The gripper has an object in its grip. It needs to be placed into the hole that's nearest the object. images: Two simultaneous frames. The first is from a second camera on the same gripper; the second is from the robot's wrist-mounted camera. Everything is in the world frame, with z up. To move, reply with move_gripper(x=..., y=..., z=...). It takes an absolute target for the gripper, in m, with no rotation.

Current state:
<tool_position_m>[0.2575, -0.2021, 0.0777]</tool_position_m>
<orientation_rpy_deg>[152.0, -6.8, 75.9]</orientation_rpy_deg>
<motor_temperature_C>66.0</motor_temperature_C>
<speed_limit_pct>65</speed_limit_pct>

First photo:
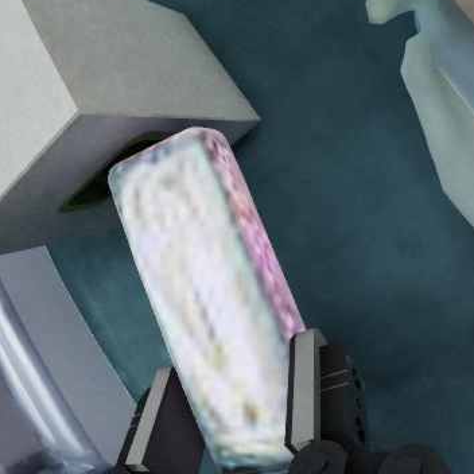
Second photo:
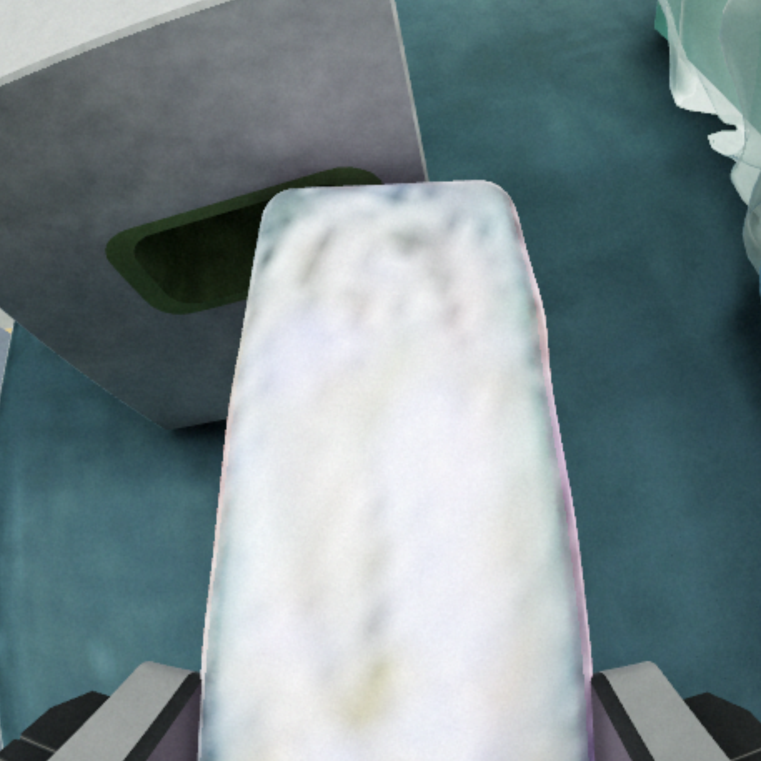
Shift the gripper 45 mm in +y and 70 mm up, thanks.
move_gripper(x=0.2575, y=-0.1571, z=0.1477)
